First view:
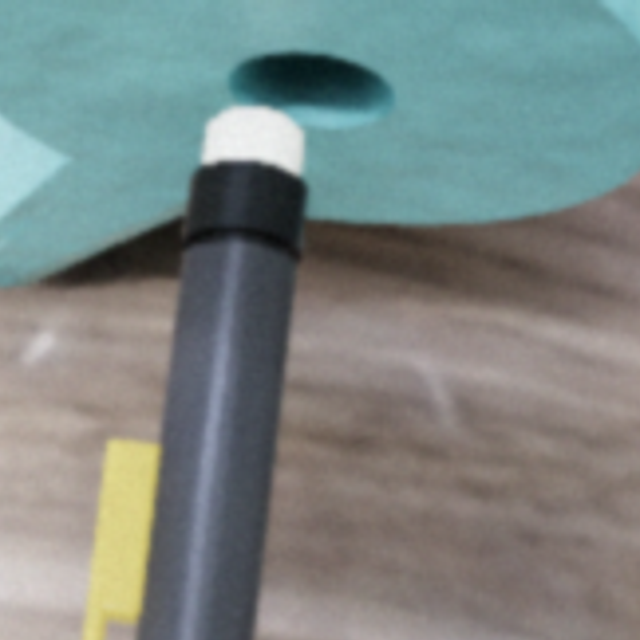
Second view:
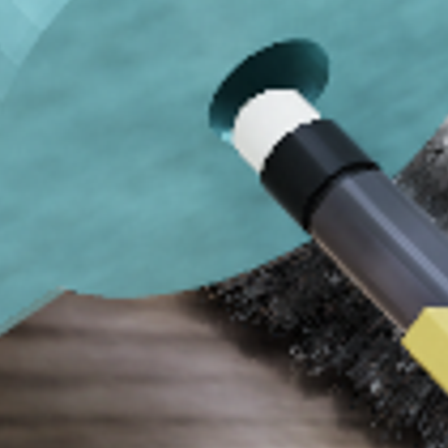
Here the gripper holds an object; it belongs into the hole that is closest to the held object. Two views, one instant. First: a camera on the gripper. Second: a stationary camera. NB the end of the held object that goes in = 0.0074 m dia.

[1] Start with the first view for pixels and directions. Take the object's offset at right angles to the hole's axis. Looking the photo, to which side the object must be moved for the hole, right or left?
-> Right

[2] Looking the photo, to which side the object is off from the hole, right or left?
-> Left

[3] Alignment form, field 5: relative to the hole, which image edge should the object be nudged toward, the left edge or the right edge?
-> Right edge

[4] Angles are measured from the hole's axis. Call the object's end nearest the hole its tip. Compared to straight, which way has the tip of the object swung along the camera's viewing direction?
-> Away from the camera

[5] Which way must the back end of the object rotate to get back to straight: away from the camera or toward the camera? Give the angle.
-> Away from the camera, 3.4°

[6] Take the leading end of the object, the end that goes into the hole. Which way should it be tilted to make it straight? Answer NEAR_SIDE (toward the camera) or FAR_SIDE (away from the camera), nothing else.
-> NEAR_SIDE
